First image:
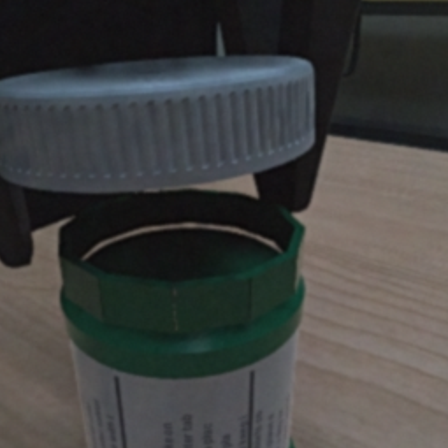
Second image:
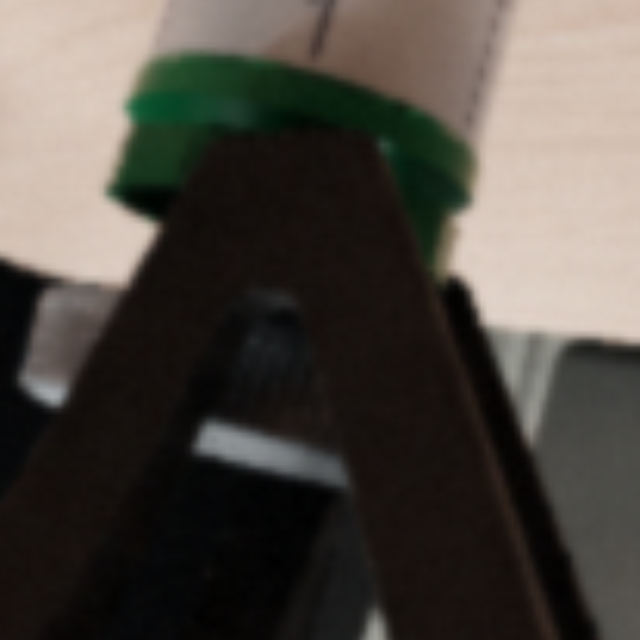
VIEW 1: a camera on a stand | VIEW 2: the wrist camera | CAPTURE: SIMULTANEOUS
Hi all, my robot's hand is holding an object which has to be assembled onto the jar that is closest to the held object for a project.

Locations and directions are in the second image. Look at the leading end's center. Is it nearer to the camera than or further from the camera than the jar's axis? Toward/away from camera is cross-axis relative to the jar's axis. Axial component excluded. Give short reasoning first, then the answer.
The second image: leading end at [247, 353], jar at [273, 240]
The first image: leading end at [160, 143], jar at [183, 227]
Let g be the gap along the axis, d the offset away from the second image's camera, and s the offset to the right in the second image
s ≈ 0.6 mm
In the second image it looks 11.3 mm out along the axis: 0.99 g + 0.15 d = 11.3
In the first image it looks -2.6 mm across the axis (right is positive): 0.99 d + 0.13 s = -2.6
Solving: g = 11.8 mm, d = -2.7 mm
So: nearer
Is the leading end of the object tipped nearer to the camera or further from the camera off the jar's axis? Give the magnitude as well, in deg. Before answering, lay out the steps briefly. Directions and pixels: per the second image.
If it were straight, the object would be seen about 86° from end-on
It's seen about 82° from end-on
Its rear end leans 86 - 82 = 4° nearer to the camera, so its leading end points further from the camera
So: 4° further
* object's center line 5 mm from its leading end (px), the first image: [155, 105]
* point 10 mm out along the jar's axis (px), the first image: [180, 158]
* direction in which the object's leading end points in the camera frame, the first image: [0.06, 0.90, 0.43]
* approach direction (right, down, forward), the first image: [-0.01, 0.90, 0.44]
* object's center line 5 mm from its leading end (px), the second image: [233, 402]
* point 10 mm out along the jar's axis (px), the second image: [246, 335]
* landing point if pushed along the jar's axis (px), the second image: [280, 237]
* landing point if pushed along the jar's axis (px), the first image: [165, 225]
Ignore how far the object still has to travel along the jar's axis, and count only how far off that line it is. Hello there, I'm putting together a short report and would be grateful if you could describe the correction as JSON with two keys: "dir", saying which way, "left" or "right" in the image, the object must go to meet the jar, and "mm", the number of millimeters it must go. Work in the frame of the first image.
{"dir": "right", "mm": 2.6}
